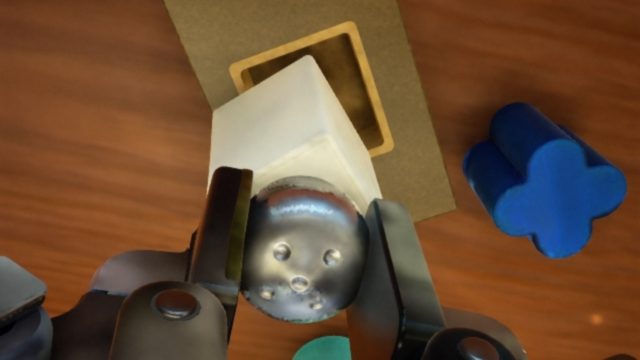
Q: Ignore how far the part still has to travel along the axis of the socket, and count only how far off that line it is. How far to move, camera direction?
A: 3.7 mm toward the camera.
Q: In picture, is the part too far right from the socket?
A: No
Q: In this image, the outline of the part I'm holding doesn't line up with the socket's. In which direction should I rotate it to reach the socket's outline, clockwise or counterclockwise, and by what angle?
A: Clockwise, 11°.
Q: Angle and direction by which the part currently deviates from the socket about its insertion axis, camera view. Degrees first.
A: 11° counterclockwise
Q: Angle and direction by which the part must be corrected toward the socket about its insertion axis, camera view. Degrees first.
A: 11° clockwise
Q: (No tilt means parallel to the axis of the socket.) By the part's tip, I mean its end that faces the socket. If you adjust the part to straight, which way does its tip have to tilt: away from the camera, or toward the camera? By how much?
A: Toward the camera, 2 degrees
